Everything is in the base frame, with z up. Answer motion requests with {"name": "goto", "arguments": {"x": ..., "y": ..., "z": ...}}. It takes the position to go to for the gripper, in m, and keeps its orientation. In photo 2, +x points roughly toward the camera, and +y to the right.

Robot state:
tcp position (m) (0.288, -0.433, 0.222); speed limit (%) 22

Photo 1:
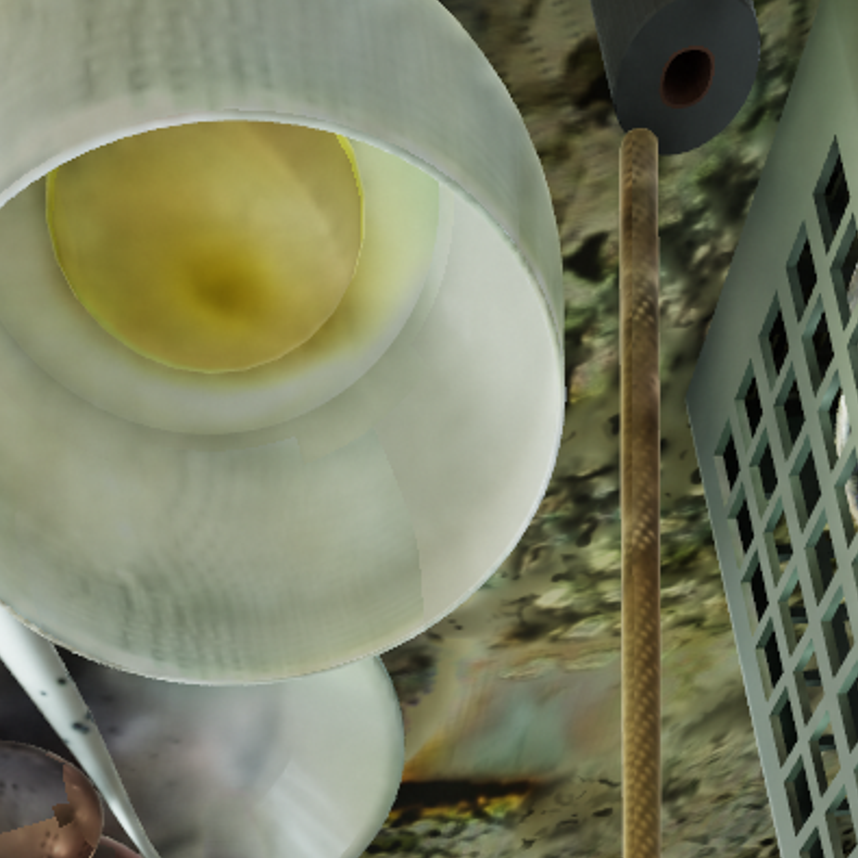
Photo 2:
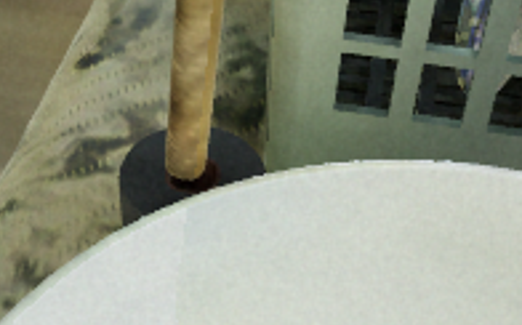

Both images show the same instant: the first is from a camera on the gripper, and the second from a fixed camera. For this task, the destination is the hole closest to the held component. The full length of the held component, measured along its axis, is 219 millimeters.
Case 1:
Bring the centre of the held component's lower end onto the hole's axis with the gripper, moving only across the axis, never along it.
{"name": "goto", "arguments": {"x": 0.279, "y": -0.432, "z": 0.222}}
